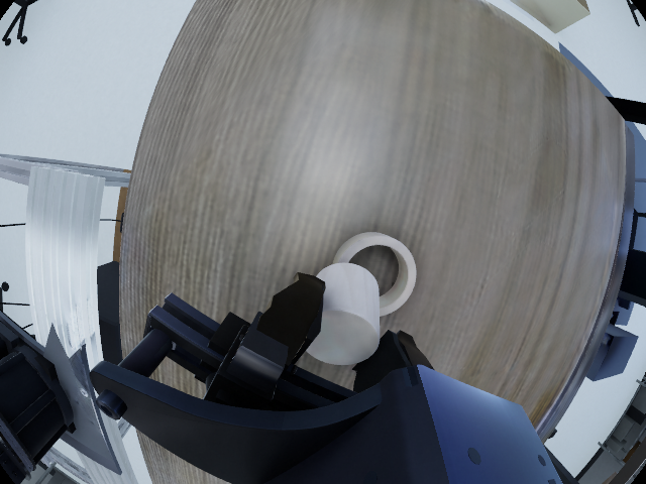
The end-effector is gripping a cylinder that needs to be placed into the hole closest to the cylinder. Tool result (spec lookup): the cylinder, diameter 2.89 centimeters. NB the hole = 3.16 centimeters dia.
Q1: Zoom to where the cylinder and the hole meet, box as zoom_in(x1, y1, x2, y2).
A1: zoom_in(240, 200, 470, 430)
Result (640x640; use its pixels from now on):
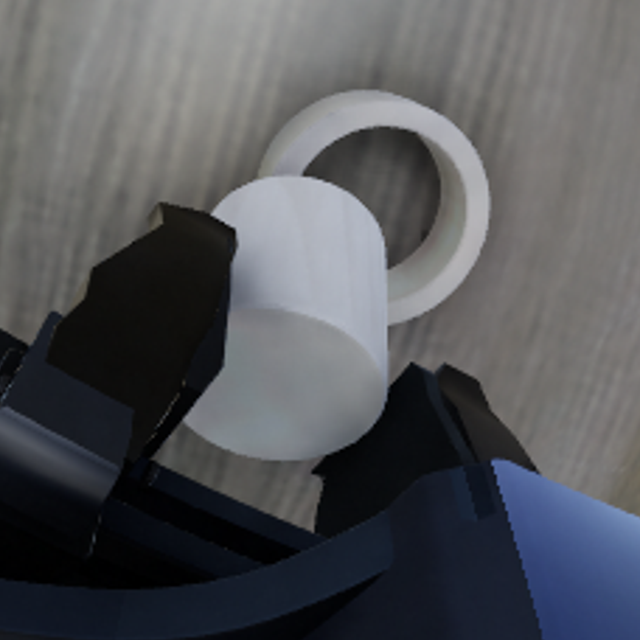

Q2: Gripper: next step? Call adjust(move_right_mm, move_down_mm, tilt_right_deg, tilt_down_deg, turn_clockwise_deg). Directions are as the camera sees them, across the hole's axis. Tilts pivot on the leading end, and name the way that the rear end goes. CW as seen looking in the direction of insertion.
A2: adjust(16.3, -2.8, 12, -17, 0)

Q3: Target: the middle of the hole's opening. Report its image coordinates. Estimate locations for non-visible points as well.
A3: (380, 219)

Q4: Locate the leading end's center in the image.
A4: (293, 254)

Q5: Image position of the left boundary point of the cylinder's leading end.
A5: (202, 245)

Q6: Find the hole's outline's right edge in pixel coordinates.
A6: (468, 215)

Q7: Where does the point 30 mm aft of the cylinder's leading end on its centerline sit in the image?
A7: (271, 392)

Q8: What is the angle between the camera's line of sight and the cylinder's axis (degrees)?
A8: 36°

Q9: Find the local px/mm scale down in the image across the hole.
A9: 5.6

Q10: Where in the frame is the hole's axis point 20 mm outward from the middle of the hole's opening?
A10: (414, 256)

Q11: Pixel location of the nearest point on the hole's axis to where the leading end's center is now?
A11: (394, 234)

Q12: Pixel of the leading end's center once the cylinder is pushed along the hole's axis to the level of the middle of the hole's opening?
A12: (285, 237)
